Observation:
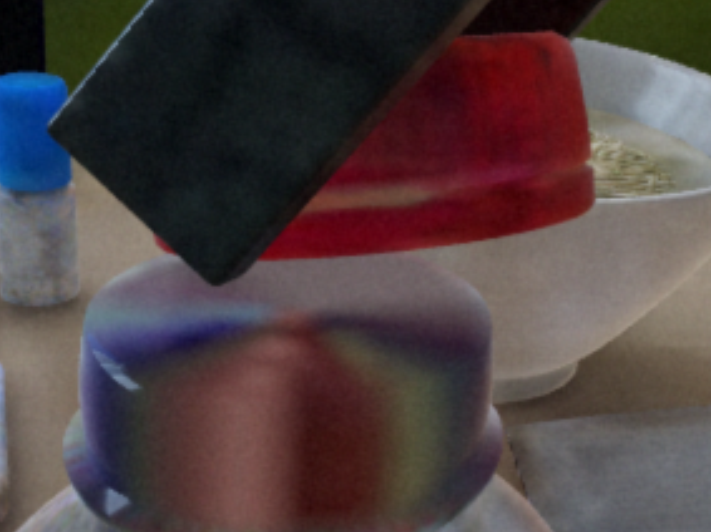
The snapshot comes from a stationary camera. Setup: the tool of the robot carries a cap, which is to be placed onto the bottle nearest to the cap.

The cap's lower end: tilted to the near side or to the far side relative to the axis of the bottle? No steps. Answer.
near side
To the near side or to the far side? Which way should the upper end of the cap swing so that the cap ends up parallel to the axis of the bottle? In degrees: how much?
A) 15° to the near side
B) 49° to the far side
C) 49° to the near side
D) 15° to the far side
A
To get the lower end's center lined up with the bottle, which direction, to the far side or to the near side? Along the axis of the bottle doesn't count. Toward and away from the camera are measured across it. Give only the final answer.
near side
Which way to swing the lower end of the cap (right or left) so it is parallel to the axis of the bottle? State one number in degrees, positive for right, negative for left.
-8
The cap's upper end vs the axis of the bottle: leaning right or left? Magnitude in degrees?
left, 8°
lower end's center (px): x=383, y=221
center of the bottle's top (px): x=296, y=311
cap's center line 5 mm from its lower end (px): x=378, y=170
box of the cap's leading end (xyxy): [155, 191, 596, 261]
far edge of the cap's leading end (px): x=385, y=197
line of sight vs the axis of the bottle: 64°
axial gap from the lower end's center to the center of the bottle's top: 6 mm
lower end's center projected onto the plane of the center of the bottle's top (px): x=380, y=280
